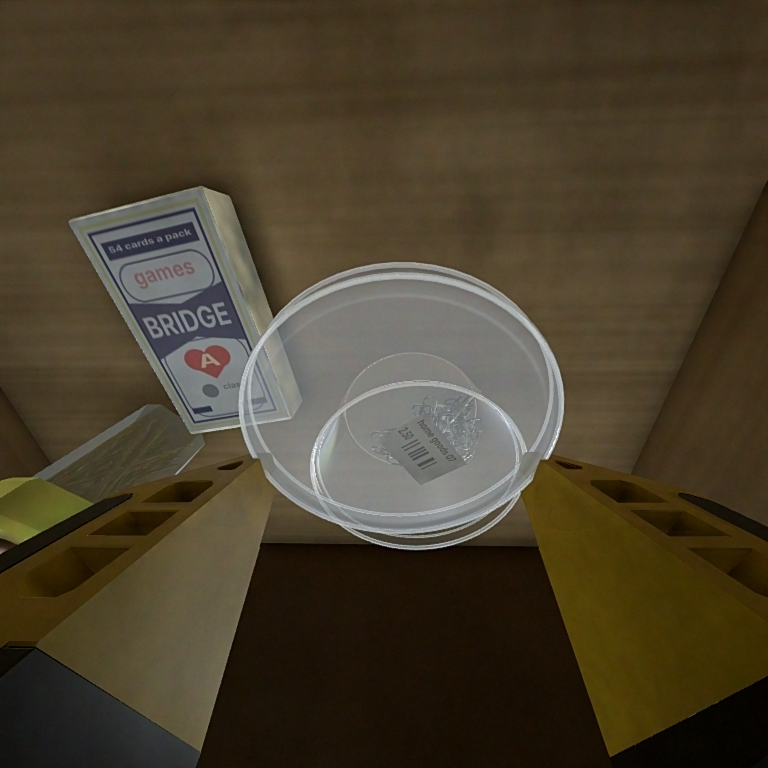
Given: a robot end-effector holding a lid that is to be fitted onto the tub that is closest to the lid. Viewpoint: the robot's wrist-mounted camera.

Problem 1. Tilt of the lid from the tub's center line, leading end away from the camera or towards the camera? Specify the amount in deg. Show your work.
Leading end at (397, 421)
10 mm back along its center line: (398, 442)
If it were straight, that would be at (398, 440)
The difference has a component of 2.3 px away from the camera
At about 2.86 px/mm, that's 2.3 / 2.86 = 0.8 mm
Its back end leans asin(0.8 / 10) = 5° that way, so its leading end points towards the camera
Answer: towards, 5°
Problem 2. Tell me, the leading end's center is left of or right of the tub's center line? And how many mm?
left, 5.2 mm
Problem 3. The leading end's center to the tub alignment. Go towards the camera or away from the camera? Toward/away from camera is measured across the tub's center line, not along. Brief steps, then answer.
Leading end at (397, 421), tub at (417, 479)
Gap along the axis ≈ 8.7 mm
Pushed straight on, it lands at (397, 407)
Its miss has a component of 73.2 px towards the camera
Scale that way ≈ 2.19 px/mm
Offset = 73.2 / 2.19 = 33.4 mm
Answer: away
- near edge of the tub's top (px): (410, 381)
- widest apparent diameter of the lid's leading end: 305 px
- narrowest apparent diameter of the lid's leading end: 251 px
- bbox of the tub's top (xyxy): [311, 381, 529, 549]
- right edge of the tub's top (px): (528, 473)
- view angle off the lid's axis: 38°
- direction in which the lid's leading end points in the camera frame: [0.03, -0.50, 0.87]
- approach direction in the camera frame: [0.03, -0.43, 0.90]
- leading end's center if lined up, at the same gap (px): (418, 497)
